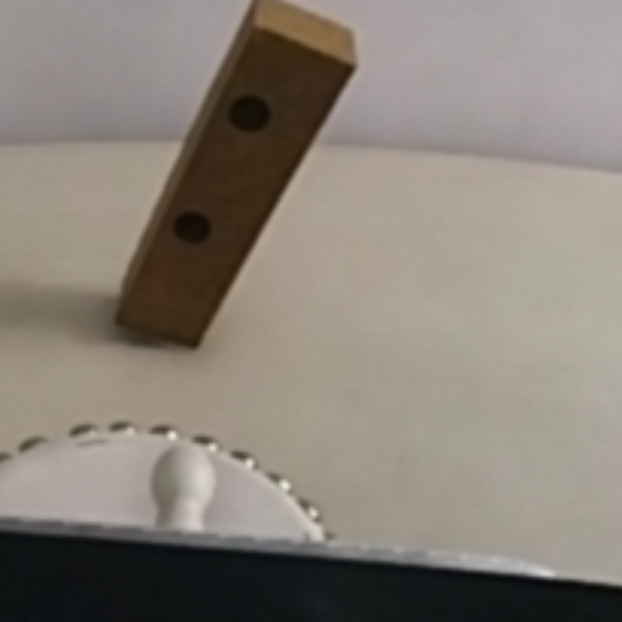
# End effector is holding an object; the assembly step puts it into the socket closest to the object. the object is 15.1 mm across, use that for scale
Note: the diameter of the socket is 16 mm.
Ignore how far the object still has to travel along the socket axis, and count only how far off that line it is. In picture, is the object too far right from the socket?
No
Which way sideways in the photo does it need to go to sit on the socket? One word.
right
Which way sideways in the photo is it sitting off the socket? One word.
left
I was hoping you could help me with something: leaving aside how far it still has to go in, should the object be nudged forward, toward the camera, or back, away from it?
back
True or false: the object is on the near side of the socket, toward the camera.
True
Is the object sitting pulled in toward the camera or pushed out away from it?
Pulled in toward the camera, 6 mm.
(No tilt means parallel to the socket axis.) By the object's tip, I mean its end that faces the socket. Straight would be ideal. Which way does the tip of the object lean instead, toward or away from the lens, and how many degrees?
Toward the lens, 12°
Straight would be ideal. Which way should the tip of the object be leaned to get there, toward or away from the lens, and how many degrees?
Away from the lens, 12°
